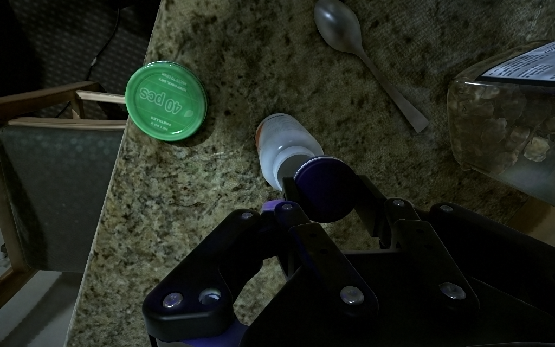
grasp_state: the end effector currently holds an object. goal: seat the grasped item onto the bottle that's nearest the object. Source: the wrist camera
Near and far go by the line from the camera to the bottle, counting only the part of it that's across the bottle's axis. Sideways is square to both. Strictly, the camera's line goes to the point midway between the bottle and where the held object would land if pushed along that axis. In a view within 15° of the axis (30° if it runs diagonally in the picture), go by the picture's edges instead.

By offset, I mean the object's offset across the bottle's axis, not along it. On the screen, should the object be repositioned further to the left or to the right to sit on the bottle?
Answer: It should be repositioned further to the left.

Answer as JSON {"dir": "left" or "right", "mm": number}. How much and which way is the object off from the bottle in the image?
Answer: {"dir": "right", "mm": 10}

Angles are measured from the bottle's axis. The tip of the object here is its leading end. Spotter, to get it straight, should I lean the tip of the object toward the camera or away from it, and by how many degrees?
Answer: Toward the camera, 11°

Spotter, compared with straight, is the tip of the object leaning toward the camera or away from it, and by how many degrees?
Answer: Away from the camera, 11°
